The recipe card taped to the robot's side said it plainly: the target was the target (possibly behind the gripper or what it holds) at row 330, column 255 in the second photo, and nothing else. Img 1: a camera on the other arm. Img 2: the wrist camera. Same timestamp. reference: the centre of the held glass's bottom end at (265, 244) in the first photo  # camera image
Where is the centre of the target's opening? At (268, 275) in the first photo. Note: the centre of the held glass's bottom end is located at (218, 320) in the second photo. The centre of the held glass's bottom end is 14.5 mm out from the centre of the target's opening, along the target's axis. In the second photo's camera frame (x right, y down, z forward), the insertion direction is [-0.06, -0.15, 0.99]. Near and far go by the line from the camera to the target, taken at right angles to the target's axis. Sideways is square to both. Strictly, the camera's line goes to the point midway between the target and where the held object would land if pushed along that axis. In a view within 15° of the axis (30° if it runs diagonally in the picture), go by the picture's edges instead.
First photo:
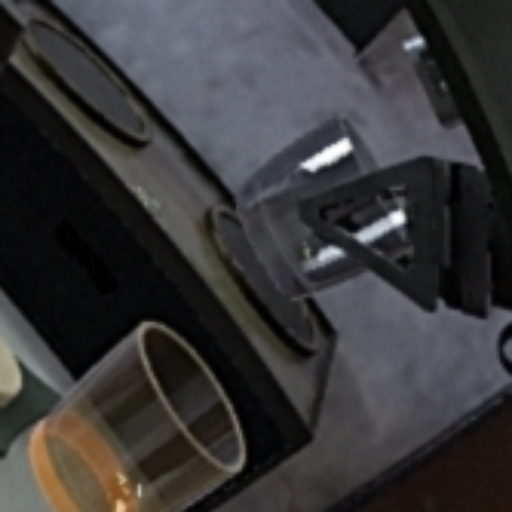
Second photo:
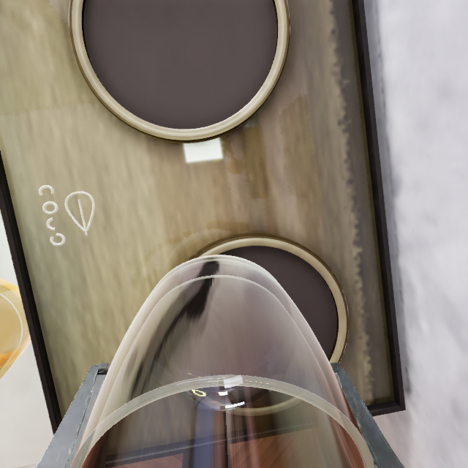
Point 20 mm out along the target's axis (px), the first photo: (292, 254)
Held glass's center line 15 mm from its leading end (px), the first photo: (287, 232)
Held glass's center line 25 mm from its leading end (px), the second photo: (219, 356)
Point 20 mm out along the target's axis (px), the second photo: (260, 349)
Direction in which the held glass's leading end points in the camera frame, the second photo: [-0.06, -0.32, 0.95]
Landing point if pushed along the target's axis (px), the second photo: (217, 308)
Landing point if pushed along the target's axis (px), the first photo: (248, 260)
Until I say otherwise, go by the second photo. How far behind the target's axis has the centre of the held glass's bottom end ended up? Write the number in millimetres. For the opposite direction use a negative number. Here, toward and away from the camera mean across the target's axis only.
-15
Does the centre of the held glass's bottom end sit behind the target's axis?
No
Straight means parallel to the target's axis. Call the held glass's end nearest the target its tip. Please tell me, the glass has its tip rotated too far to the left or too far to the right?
Too far to the right.
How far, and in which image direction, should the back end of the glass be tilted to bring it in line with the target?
2° to the right
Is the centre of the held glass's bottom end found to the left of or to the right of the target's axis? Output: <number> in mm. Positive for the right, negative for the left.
-16
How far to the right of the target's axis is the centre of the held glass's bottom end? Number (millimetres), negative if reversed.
-16
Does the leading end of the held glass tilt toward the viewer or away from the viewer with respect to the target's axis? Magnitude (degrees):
10° toward
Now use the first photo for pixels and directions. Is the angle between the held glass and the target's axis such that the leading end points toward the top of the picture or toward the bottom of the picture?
Up
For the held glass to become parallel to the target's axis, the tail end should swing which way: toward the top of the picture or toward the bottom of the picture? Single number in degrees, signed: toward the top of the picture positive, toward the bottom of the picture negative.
10
